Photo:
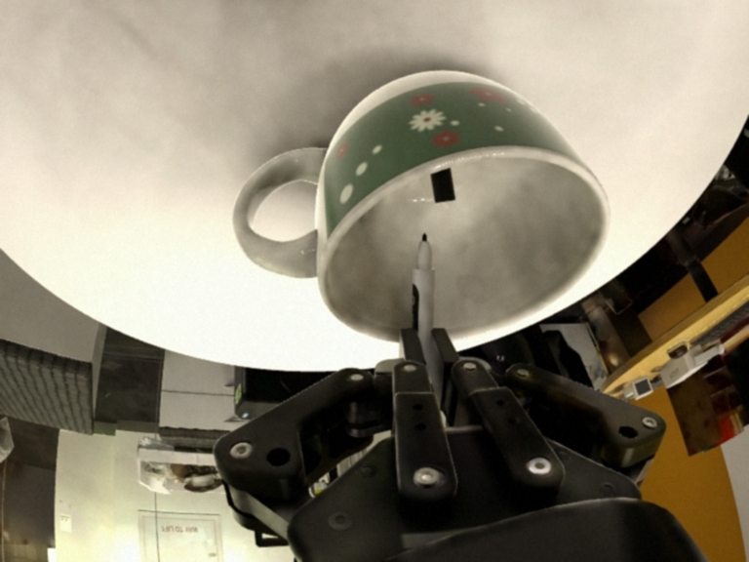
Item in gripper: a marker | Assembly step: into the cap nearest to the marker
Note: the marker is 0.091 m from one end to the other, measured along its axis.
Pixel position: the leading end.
(424, 232)

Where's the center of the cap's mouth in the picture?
(445, 201)

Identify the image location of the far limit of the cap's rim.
(445, 201)

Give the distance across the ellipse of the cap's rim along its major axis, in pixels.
16 px

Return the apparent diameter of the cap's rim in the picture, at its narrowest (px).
0 px

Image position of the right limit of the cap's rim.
(453, 200)

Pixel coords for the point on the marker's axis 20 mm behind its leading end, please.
(423, 277)

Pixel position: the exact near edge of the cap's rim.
(445, 201)

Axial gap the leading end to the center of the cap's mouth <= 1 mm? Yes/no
No

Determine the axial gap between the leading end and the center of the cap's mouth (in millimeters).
12.1 mm

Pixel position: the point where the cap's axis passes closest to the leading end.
(449, 227)

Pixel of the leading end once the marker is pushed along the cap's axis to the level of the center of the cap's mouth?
(420, 205)

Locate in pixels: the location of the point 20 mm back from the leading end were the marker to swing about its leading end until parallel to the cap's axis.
(431, 276)

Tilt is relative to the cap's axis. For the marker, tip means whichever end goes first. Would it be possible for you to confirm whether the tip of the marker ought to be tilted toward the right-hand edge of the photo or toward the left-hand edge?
It ought to be tilted toward the left-hand edge.

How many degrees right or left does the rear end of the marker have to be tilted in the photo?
9° right.

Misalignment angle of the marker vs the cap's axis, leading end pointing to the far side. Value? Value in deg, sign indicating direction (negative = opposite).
5

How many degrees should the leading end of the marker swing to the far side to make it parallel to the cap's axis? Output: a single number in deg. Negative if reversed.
-5
